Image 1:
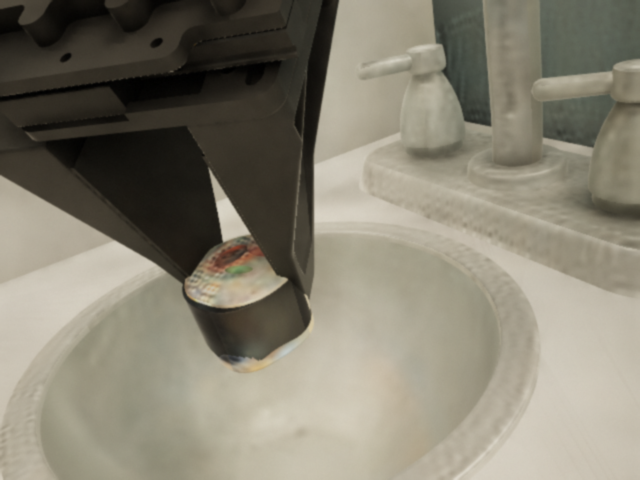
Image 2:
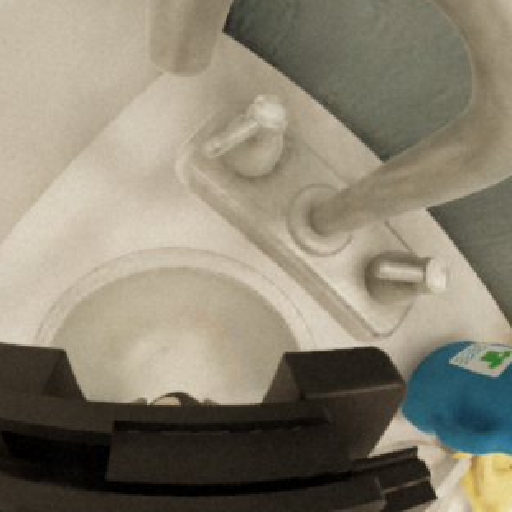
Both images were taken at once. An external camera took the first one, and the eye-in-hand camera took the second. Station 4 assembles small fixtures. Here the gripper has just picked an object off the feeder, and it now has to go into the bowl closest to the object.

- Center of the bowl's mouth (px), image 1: (267, 333)
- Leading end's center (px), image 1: (261, 334)
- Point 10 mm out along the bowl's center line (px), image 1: (260, 307)
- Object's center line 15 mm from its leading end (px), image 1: (247, 295)
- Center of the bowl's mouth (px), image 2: (173, 403)
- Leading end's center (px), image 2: (177, 418)
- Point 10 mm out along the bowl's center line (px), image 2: (174, 410)
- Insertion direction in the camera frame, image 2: [0.01, 0.10, 0.99]
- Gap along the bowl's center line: 4.8 mm
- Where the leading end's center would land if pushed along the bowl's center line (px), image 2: (177, 415)
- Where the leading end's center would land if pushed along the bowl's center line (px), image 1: (265, 347)
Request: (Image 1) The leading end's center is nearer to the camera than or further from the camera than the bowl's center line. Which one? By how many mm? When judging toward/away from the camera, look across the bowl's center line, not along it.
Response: Nearer, 6.8 mm
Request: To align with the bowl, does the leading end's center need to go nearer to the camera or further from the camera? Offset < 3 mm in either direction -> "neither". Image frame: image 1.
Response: Further
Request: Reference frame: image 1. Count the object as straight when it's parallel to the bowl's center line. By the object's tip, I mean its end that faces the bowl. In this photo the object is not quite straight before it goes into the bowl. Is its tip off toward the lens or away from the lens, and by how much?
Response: Away from the lens, 6°
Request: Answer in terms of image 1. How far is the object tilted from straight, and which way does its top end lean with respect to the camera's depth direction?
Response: 6 degrees, top end toward the camera
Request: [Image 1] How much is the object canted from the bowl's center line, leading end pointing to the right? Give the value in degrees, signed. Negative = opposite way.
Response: 4
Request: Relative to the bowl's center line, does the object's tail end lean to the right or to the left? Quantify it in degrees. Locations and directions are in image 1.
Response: Left, 4 degrees
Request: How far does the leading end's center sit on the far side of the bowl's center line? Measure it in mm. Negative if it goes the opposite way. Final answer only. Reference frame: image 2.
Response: 6.8
